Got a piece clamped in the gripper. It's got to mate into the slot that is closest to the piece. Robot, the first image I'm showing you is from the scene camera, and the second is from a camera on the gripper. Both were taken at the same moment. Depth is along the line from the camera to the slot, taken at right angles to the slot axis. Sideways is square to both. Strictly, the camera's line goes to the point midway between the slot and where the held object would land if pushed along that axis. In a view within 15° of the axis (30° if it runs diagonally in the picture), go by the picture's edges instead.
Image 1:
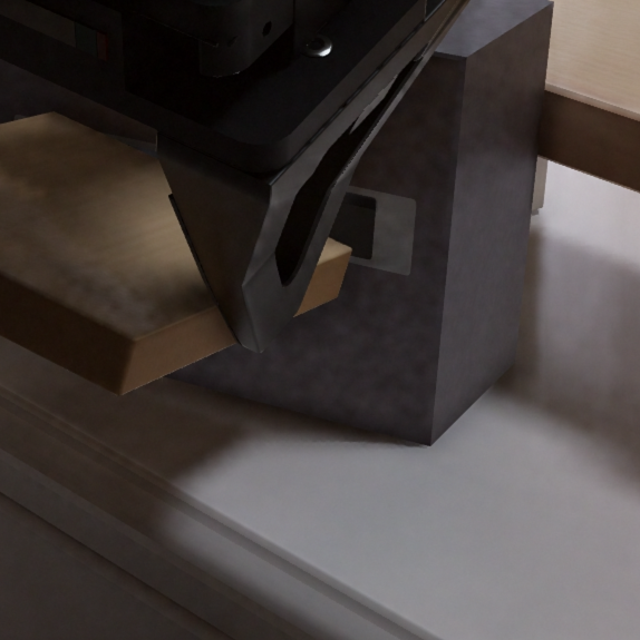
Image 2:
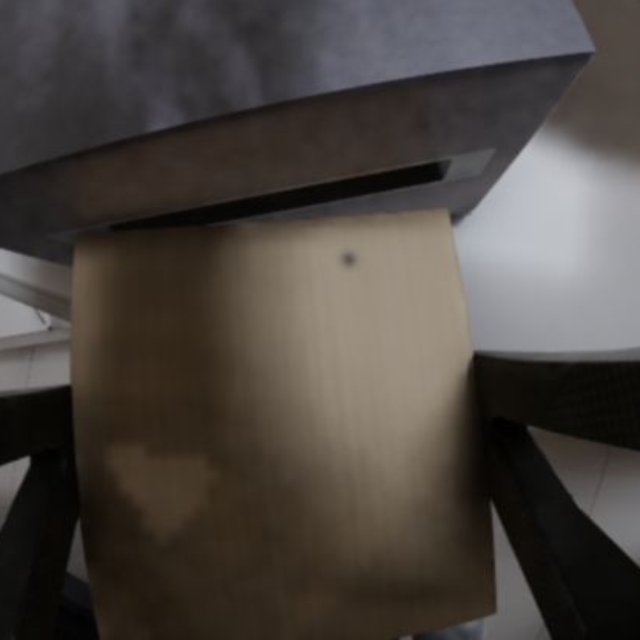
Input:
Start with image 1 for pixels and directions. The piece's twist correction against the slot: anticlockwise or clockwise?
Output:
The twist correction is anticlockwise.

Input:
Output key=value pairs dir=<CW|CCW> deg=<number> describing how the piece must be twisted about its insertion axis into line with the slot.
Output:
dir=CCW deg=11

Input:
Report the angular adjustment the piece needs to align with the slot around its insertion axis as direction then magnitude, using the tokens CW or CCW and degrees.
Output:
CCW 11

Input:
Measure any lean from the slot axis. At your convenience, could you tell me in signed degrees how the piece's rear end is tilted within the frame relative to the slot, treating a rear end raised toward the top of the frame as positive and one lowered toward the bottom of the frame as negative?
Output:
+7°

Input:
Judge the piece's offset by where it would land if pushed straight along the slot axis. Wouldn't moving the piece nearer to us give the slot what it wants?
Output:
Yes

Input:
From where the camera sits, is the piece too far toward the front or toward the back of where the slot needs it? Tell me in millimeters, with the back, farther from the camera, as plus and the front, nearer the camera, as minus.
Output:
+1 mm

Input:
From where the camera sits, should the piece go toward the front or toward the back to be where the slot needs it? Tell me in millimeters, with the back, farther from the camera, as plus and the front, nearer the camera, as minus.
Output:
-1 mm
